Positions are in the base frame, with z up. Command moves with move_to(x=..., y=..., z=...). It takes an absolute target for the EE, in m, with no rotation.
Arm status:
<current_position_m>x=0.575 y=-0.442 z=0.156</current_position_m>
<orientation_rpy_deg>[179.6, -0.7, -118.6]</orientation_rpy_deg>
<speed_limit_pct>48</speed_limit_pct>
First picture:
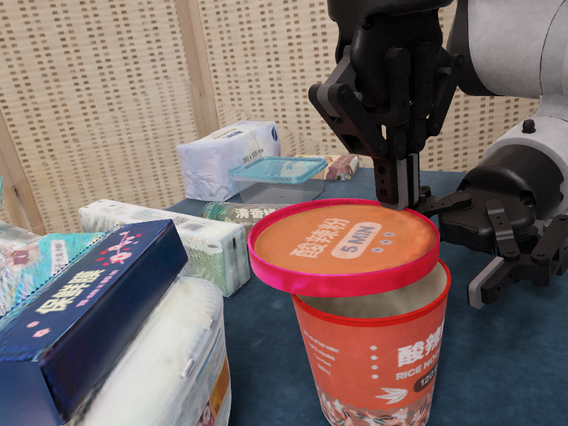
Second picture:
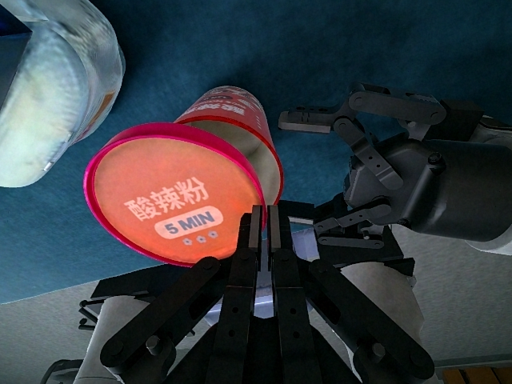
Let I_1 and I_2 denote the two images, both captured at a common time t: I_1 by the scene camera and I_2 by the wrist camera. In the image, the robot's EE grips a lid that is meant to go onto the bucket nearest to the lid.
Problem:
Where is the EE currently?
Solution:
x=0.575 y=-0.442 z=0.156
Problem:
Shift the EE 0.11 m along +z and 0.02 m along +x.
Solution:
move_to(x=0.595, y=-0.442, z=0.266)
